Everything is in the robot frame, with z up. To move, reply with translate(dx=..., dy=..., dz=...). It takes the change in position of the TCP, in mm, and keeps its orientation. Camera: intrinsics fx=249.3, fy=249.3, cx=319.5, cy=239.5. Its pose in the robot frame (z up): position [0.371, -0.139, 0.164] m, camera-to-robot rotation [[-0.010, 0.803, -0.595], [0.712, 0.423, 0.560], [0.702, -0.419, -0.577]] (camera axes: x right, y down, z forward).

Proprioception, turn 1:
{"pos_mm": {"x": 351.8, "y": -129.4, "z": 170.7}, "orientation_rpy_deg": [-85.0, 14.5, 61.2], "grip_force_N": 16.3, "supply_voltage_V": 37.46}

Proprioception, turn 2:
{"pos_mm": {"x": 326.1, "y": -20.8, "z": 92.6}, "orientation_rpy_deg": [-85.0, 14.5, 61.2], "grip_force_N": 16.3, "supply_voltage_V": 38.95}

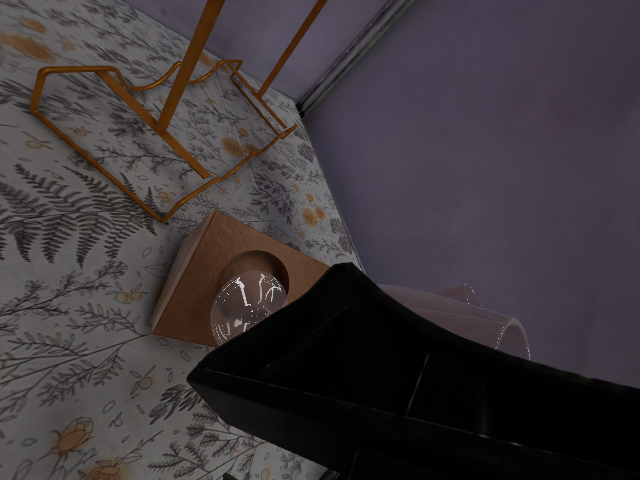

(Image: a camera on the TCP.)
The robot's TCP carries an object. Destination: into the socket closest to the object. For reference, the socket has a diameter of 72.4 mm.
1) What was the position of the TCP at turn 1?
{"x": 351.8, "y": -129.4, "z": 170.7}

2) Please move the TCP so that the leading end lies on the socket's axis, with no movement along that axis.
translate(dx=-14.8, dy=3.3, dz=9.4)
